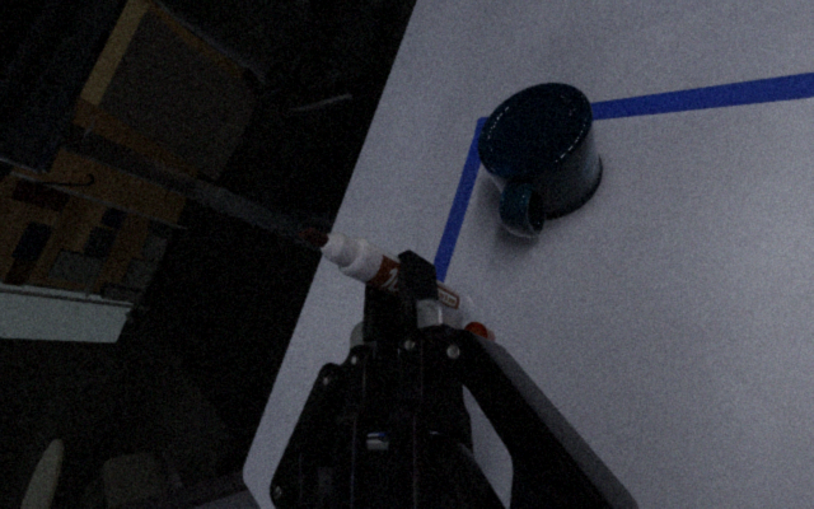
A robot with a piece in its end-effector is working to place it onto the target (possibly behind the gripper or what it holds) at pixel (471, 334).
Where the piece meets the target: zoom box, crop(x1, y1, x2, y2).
crop(400, 250, 530, 380)
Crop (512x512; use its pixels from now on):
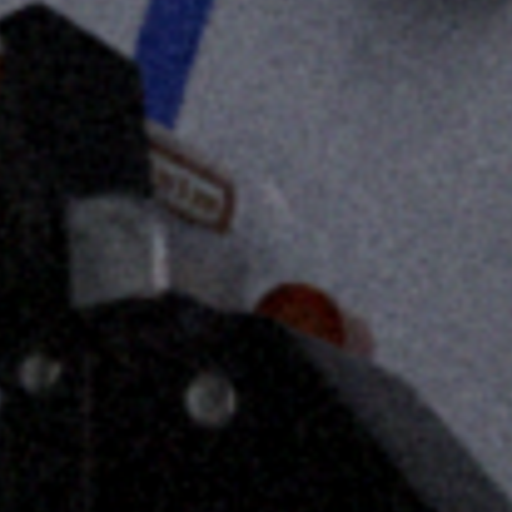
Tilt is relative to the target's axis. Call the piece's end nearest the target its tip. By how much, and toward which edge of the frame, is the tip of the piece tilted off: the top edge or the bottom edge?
4° toward the bottom edge
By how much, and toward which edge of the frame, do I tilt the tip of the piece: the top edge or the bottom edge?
4° toward the top edge
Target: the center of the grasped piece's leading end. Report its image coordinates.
(243, 234)
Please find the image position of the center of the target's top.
(282, 332)
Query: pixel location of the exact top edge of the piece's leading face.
(259, 180)
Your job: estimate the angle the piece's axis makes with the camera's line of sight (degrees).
33
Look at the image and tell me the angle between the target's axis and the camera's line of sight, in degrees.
23
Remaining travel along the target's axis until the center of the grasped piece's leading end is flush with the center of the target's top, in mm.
28.2 mm
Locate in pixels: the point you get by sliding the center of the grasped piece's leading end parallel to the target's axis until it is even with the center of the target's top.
(309, 258)
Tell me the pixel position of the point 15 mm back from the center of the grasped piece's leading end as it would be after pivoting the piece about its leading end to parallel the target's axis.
(201, 218)
